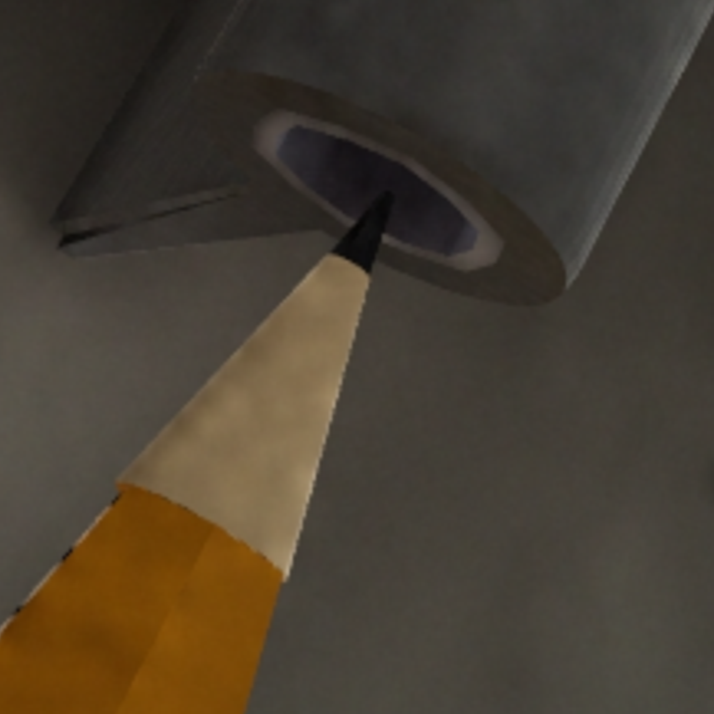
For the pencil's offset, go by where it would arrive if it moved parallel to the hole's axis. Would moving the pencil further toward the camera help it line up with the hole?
No
